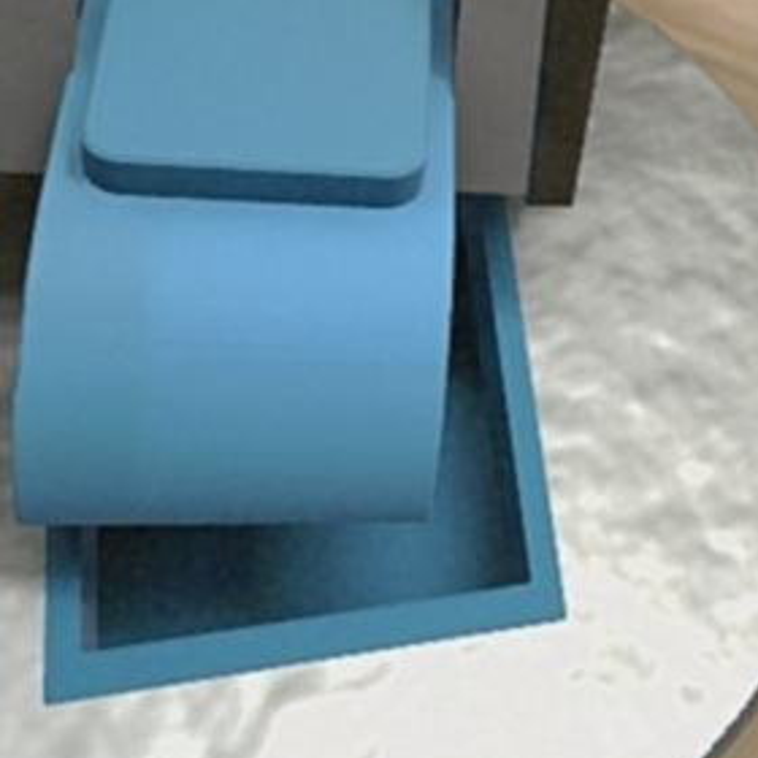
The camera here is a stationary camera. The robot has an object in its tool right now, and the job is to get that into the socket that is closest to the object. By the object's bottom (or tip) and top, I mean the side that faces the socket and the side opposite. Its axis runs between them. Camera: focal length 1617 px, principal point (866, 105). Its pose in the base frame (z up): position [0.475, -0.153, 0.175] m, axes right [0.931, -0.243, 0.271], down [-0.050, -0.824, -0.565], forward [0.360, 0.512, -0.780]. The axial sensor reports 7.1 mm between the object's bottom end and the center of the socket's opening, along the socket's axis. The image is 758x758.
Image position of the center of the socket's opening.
(297, 341)
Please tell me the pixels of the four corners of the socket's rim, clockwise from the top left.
(83, 121), (464, 102), (532, 583), (80, 653)
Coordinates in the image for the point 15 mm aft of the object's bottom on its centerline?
(258, 186)
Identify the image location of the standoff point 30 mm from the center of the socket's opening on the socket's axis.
(296, 174)
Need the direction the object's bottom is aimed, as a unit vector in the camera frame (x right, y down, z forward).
[-0.29, 0.68, 0.67]
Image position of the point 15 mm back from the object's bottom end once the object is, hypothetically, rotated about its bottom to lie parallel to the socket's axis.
(249, 207)
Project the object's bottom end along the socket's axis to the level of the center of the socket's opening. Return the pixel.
(255, 327)
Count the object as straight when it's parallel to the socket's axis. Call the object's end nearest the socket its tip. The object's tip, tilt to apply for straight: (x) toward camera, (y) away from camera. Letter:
y
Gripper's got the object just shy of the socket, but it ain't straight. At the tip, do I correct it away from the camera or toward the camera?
Away
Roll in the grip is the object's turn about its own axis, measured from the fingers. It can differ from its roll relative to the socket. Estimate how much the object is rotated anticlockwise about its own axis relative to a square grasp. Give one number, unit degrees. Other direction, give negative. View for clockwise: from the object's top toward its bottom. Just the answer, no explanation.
-1
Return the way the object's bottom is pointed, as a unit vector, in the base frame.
[-0.06, -0.15, -0.99]
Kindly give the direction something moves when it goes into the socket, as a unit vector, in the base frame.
[0.00, 0.00, -1.00]
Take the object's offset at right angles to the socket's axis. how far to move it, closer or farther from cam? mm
closer, 2 mm
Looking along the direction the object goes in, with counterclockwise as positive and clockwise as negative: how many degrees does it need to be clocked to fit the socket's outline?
7°
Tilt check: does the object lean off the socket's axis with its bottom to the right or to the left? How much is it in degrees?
3° left
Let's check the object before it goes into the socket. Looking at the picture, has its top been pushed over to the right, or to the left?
Right
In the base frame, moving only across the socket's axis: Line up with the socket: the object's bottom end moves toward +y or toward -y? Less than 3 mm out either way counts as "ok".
ok
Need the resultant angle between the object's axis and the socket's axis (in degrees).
9
